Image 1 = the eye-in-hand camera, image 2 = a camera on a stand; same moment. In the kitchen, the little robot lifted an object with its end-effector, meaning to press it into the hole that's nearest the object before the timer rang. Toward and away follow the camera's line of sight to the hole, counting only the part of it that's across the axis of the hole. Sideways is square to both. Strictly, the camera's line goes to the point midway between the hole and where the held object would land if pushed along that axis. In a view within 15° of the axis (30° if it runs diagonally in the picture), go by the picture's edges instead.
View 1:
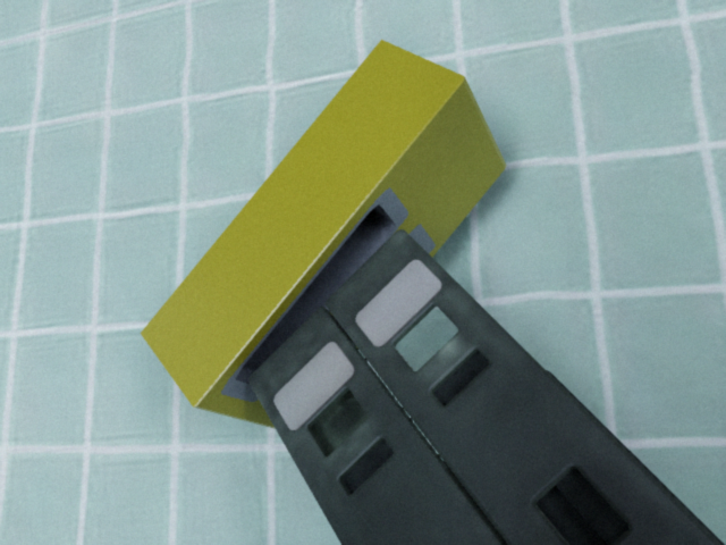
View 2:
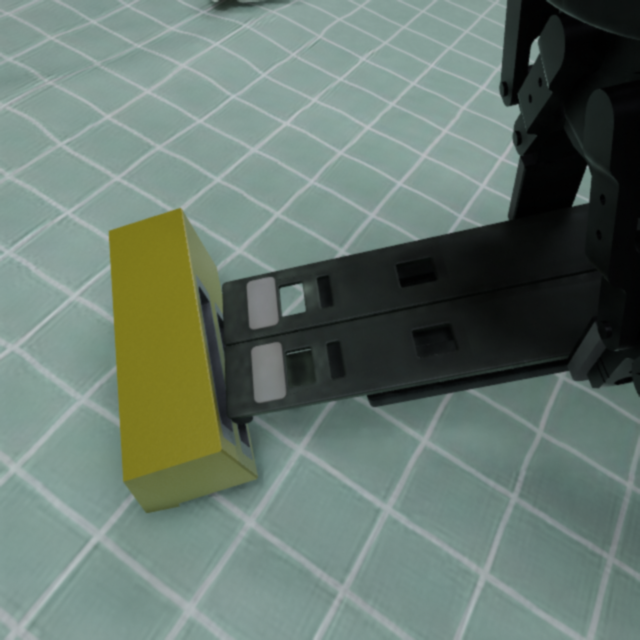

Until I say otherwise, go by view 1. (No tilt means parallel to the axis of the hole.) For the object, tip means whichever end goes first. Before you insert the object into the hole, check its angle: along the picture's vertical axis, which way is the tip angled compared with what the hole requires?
Up
